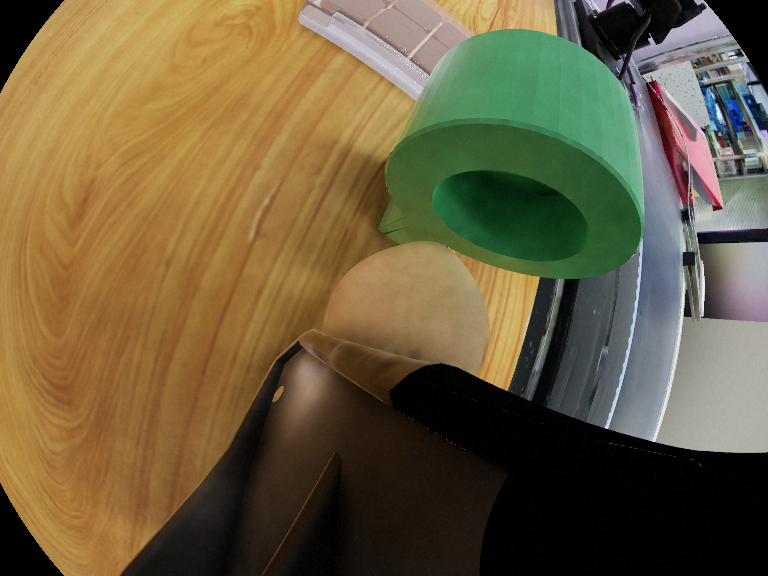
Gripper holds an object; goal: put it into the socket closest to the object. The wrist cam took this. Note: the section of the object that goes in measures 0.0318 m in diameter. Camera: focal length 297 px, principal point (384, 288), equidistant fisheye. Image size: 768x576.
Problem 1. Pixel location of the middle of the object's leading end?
(438, 245)
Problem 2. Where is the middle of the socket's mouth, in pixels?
(508, 224)
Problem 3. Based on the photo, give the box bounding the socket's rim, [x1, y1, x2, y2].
[432, 170, 588, 261]
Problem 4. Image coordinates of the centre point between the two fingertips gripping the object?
(394, 370)
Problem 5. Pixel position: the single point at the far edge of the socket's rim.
(493, 252)
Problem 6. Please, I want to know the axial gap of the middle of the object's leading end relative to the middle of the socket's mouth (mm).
7.8
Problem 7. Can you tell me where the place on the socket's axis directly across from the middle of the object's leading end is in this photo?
(499, 258)
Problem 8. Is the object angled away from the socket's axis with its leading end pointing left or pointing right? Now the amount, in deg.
0 deg
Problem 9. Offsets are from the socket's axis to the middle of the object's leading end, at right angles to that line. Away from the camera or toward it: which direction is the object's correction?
Toward the camera.
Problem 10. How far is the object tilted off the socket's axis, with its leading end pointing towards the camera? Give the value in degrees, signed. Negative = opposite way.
1
